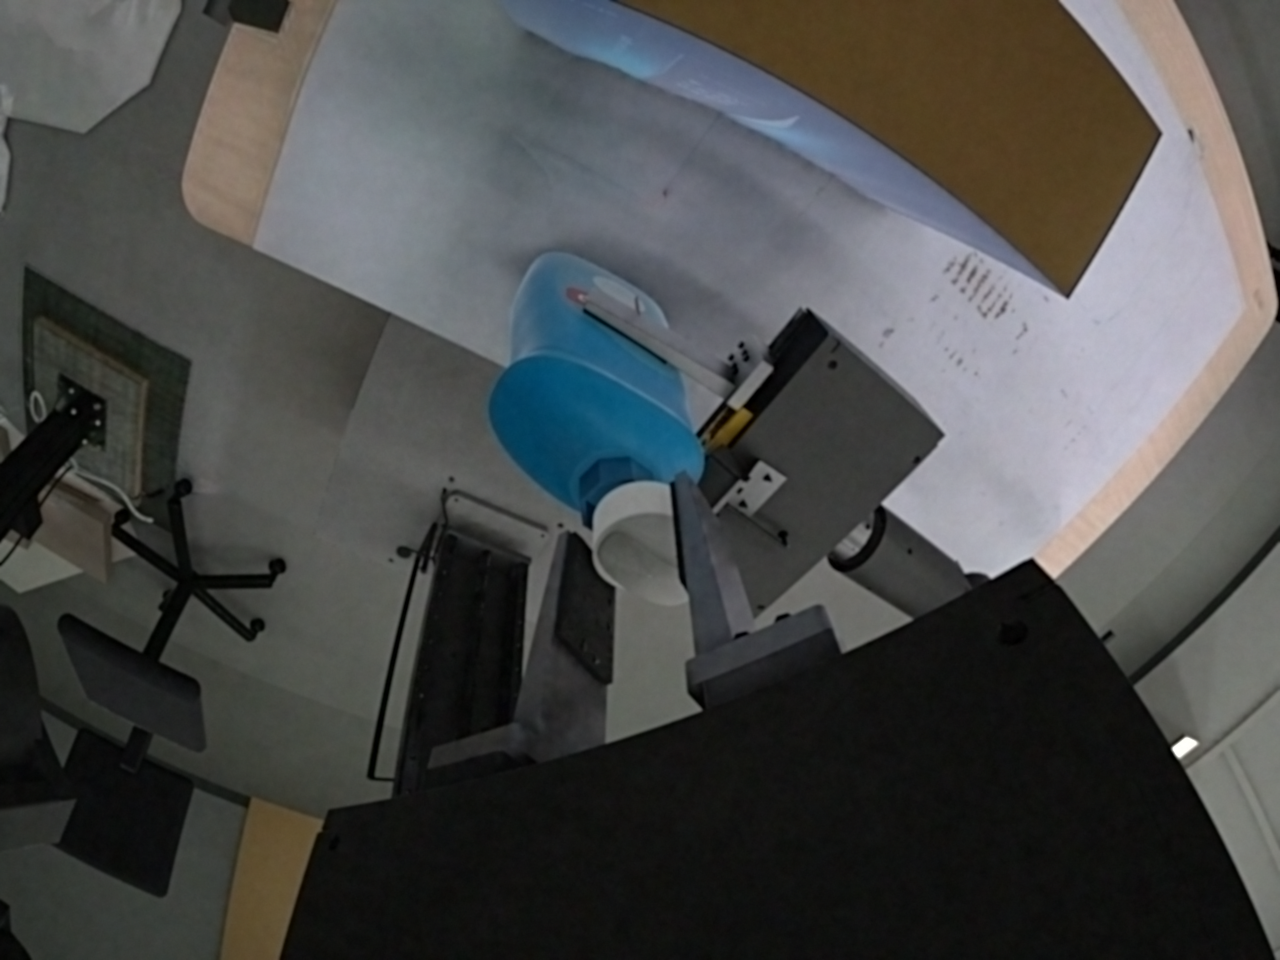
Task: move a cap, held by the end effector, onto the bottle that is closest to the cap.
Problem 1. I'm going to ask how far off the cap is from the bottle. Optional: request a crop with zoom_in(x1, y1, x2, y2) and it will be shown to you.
zoom_in(530, 410, 760, 640)
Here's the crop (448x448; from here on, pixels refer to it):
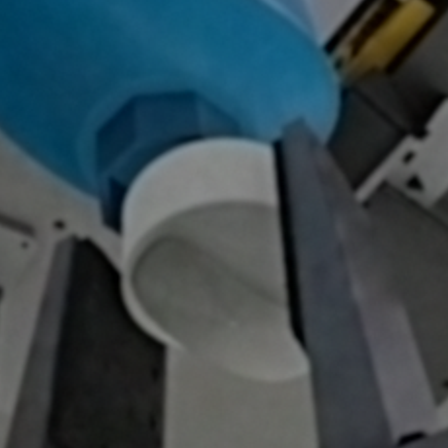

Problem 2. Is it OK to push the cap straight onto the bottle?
Not yet. Shift the cap 7.3 mm left and 1.7 mm to the near side. Then push it straight on.
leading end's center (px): x=220, y=216
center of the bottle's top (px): x=173, y=196
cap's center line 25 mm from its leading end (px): x=233, y=327
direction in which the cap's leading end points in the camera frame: [-0.08, -0.60, 0.80]
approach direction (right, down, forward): [-0.09, -0.61, 0.79]
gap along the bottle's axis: 4.3 mm
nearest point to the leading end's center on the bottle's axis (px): x=174, y=213
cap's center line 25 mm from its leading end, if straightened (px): x=235, y=329
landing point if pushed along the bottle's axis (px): x=217, y=199
